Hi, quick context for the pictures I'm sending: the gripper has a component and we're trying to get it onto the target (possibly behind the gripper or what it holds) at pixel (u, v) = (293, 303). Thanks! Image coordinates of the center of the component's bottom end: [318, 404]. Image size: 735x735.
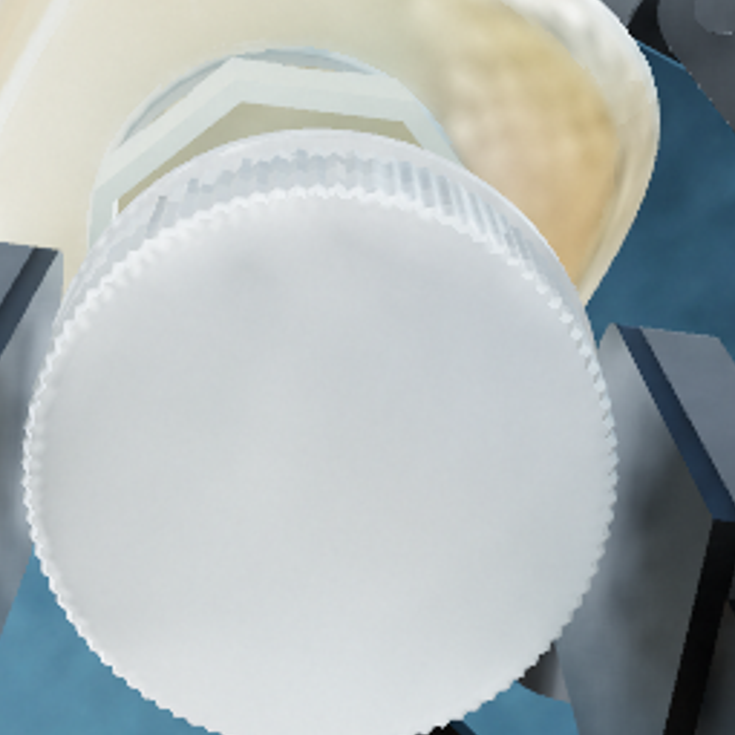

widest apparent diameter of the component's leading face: 551 px
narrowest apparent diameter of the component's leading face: 526 px
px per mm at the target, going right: 14.6
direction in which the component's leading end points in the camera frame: [0.06, -0.30, 0.95]
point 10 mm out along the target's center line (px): [299, 337]
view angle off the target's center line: 13°
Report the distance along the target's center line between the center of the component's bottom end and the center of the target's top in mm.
Hard to tell when looking along the axis: roughly 0 to 9 mm. A side view would help.
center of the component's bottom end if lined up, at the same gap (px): [296, 319]
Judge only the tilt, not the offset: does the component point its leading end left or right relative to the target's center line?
right
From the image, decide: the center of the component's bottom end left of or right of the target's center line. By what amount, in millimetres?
right, 1.6 mm
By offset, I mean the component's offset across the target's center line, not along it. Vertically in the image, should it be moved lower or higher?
Higher
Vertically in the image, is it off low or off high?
Low
